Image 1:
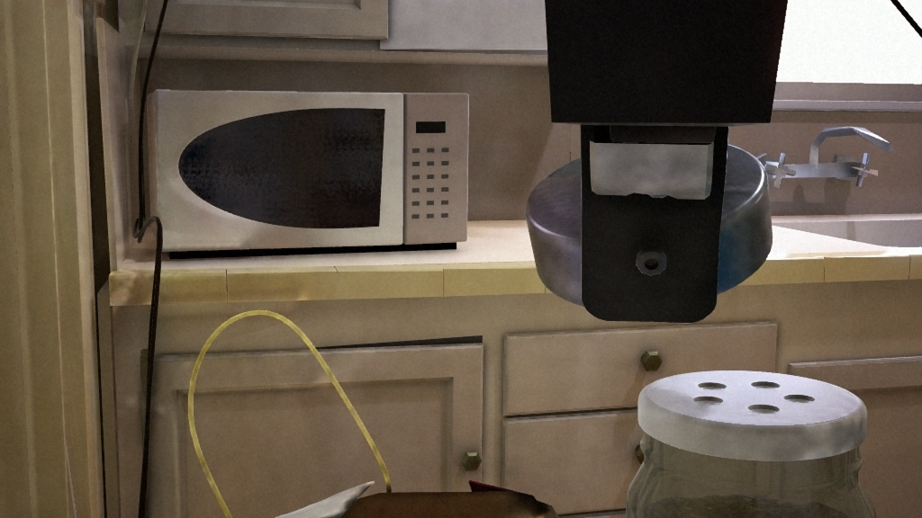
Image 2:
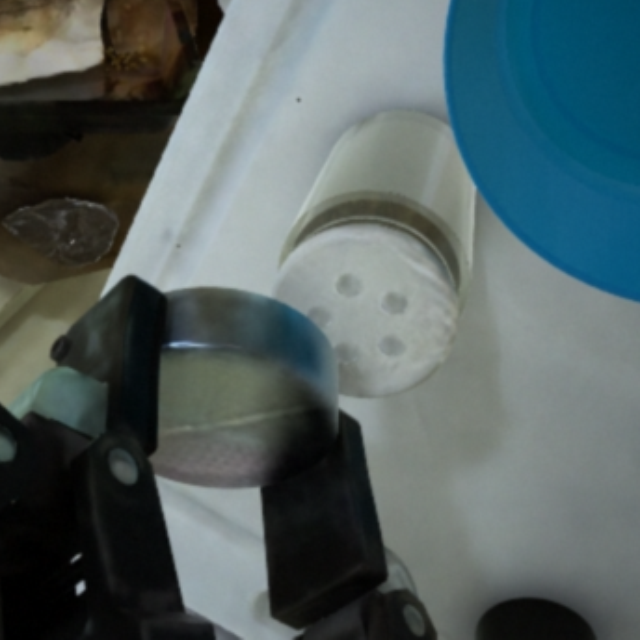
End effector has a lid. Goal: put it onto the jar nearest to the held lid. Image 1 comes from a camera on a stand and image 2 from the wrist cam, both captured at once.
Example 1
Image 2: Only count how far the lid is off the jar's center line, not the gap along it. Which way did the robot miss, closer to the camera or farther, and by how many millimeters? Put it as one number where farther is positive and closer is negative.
+7.4 mm

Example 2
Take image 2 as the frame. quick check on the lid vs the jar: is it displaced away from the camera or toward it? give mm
away from the camera, 7.4 mm

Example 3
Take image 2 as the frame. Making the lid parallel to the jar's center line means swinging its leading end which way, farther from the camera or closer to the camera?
Farther

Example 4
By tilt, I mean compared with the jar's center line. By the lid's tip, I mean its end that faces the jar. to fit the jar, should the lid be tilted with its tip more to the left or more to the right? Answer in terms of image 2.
right

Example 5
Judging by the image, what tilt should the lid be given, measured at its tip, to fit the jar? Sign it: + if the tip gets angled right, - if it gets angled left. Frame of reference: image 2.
15°
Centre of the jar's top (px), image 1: (749, 395)
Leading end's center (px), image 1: (651, 251)
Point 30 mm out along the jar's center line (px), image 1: (752, 225)
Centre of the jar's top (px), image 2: (359, 321)
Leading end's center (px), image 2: (219, 365)
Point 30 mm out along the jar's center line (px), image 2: (337, 398)
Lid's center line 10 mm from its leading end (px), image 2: (214, 408)
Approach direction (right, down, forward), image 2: [0.30, -0.44, 0.85]
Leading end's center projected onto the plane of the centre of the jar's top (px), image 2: (248, 310)
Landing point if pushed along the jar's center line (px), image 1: (651, 370)

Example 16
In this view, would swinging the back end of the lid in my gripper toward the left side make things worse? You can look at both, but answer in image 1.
Yes
